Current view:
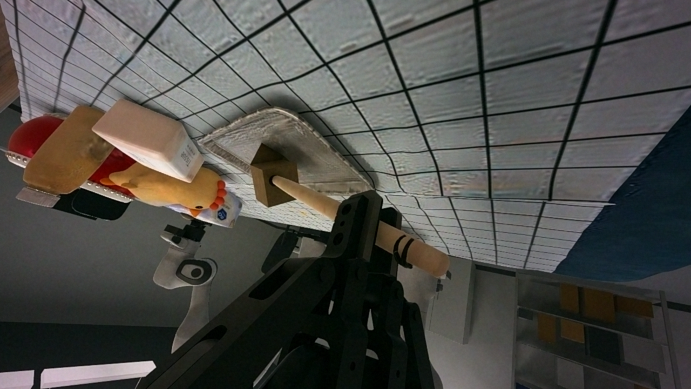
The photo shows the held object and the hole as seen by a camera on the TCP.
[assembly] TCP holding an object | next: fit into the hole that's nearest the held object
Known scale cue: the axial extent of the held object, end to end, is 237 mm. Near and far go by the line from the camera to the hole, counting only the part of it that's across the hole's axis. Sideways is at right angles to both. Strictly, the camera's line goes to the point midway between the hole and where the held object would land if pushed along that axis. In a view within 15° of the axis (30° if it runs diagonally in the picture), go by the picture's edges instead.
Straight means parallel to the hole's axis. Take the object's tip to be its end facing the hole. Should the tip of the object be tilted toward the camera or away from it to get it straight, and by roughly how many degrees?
Toward the camera, 9°
